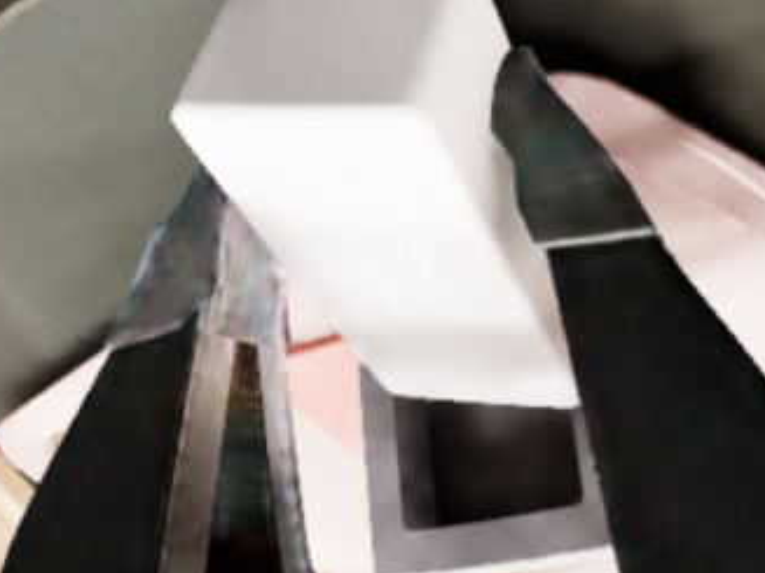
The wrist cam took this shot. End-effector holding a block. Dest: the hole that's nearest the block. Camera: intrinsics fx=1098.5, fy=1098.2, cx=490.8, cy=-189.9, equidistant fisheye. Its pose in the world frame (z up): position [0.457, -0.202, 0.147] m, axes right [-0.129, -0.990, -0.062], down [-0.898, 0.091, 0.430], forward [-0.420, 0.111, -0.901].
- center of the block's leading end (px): (498, 336)
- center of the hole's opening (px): (482, 446)
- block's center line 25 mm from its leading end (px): (449, 256)
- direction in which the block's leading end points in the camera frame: [0.28, 0.79, 0.54]
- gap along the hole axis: 7.3 mm
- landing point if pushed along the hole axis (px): (520, 345)
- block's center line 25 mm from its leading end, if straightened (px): (411, 302)
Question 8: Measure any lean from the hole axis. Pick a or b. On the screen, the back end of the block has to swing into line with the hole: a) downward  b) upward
a
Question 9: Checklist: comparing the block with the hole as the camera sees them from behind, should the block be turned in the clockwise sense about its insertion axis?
No
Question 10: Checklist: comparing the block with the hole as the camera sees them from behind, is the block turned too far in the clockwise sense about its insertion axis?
Yes
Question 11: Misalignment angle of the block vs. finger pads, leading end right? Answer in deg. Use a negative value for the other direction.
0
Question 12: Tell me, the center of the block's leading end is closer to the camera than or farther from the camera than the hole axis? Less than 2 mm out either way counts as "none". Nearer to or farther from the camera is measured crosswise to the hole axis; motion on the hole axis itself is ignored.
none
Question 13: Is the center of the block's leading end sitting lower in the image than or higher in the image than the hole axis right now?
higher
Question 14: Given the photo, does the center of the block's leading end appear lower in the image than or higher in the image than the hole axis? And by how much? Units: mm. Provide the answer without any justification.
17.9 mm higher
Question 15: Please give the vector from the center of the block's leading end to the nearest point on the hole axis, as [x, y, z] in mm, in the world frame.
[-9.1, 6.5, 14.0]
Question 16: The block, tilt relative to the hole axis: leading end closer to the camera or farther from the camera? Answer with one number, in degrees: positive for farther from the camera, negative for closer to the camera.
6
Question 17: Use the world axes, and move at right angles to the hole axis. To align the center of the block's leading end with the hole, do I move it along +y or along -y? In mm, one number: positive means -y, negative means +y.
-6.5
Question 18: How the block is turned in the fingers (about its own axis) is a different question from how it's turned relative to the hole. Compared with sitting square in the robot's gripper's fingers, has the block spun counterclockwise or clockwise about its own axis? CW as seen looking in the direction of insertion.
clockwise
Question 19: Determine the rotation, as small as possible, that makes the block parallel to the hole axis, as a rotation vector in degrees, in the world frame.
[0, -14, 13]
